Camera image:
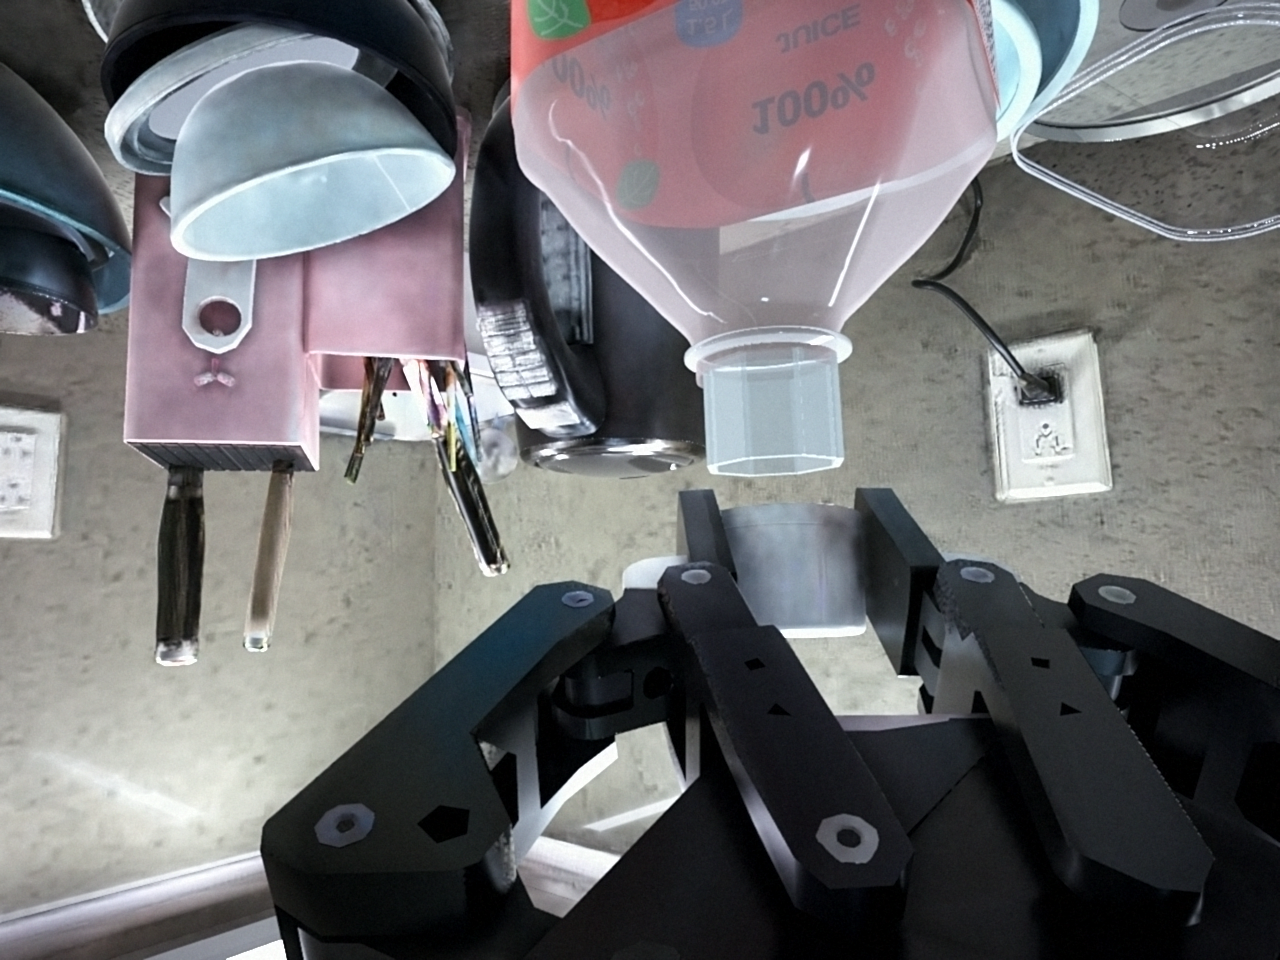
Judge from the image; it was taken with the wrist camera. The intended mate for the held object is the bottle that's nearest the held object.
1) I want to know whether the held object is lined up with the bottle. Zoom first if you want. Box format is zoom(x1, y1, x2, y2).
zoom(670, 330, 940, 600)
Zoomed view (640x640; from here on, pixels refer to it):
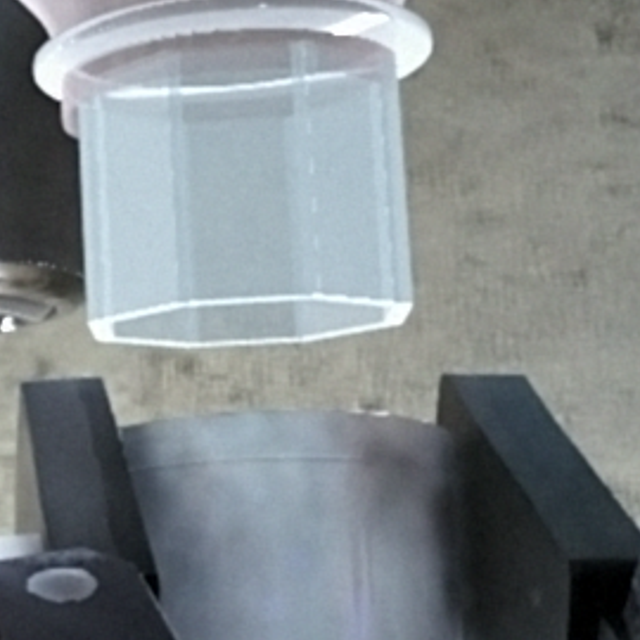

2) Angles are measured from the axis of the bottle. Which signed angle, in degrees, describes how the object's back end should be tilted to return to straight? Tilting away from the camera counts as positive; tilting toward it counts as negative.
+5.7°

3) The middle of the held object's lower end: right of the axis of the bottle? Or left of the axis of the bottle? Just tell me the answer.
right

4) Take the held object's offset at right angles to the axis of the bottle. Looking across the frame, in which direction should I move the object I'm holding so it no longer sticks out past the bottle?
To the left.

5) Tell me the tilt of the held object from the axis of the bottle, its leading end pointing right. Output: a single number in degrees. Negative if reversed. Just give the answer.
+0.3

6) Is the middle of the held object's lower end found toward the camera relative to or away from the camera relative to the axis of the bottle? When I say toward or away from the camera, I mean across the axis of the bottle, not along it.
away

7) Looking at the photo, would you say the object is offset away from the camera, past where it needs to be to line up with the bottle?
Yes

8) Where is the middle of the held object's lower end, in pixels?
[262, 444]

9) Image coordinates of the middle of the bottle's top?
[247, 324]

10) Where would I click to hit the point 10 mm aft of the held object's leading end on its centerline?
[267, 559]

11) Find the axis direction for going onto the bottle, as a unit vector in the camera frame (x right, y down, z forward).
[-0.03, -0.99, 0.14]

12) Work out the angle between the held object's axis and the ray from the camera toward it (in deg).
79.4

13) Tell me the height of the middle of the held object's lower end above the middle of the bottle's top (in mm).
9

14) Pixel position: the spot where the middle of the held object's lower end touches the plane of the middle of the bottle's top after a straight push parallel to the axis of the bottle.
[257, 344]

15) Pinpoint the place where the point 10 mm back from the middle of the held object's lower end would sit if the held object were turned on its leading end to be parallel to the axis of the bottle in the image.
[268, 560]
